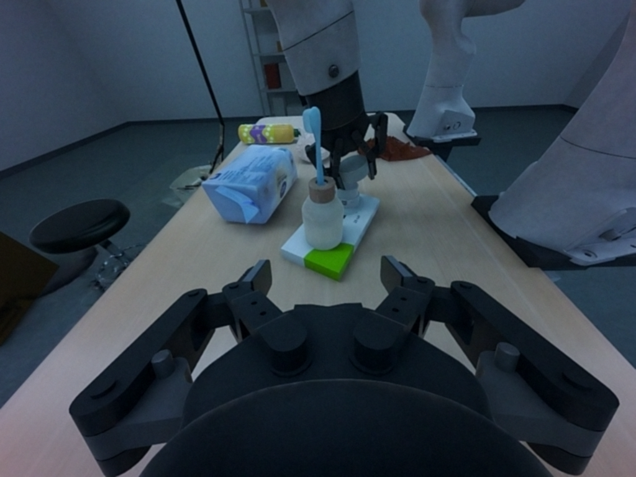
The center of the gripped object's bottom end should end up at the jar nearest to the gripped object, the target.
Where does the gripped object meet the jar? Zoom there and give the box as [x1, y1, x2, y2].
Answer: [280, 130, 380, 230]
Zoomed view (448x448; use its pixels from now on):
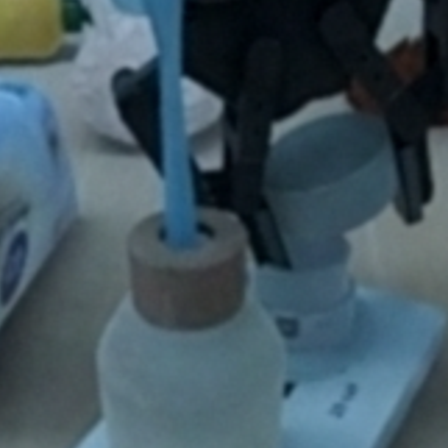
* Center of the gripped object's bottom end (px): (333, 198)
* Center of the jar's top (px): (301, 247)
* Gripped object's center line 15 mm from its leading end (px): (325, 167)
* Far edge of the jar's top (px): (303, 222)
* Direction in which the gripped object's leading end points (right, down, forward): [0.36, 0.61, 0.71]
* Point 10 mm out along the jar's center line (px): (302, 226)
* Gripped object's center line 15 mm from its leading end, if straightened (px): (336, 164)
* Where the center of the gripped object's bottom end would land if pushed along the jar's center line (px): (328, 246)
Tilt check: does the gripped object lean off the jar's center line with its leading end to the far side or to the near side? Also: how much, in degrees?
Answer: 7° to the far side
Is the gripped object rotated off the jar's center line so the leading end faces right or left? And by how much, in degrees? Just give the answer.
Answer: 18° right
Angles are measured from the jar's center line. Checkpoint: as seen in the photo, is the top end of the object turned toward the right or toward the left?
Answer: left
